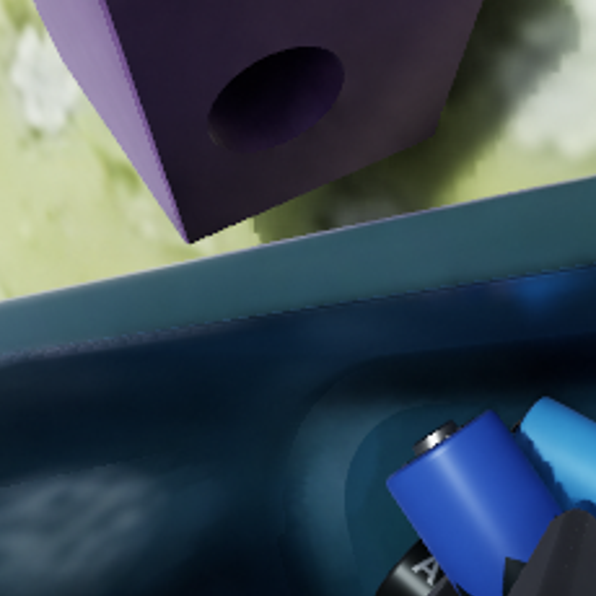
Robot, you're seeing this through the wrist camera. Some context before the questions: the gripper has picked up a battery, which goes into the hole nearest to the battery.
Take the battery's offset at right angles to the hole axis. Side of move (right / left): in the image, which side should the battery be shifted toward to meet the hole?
Right
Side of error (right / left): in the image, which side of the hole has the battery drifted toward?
Left
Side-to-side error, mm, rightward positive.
-5.9 mm
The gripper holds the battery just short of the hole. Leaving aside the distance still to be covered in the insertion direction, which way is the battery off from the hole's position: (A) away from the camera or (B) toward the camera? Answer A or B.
A
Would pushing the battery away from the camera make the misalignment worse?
Yes
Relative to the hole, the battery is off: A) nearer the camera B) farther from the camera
B
